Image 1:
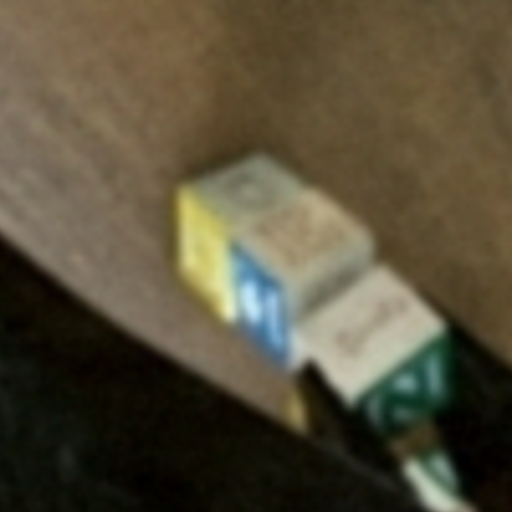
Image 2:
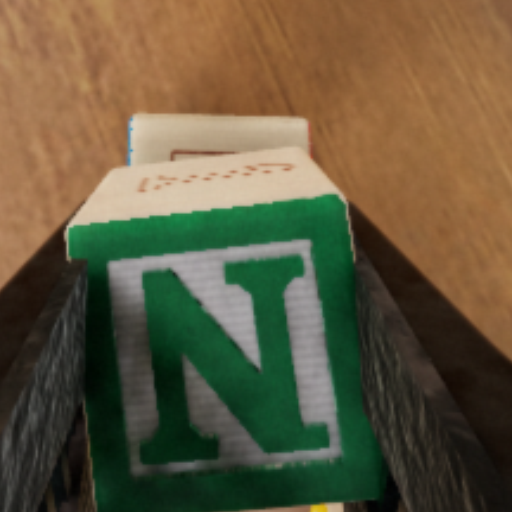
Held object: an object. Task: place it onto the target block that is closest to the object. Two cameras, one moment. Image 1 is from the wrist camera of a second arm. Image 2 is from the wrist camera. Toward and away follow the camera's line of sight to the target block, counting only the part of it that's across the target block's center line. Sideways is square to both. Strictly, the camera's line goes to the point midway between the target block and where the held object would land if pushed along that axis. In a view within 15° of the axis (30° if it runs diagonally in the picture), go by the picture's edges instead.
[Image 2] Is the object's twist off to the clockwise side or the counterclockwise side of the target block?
counterclockwise
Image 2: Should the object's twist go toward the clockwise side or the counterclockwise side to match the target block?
clockwise
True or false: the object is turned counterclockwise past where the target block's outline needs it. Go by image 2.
True
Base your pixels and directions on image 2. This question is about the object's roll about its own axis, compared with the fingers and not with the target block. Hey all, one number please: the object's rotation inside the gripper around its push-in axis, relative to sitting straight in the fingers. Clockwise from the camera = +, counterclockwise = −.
-7.4°
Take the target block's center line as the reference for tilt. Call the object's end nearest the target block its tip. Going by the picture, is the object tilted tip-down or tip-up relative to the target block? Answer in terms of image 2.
tip-up
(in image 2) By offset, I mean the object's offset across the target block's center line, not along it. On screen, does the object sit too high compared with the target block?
No
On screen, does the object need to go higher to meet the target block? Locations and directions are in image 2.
Yes
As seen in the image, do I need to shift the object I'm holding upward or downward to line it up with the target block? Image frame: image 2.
upward
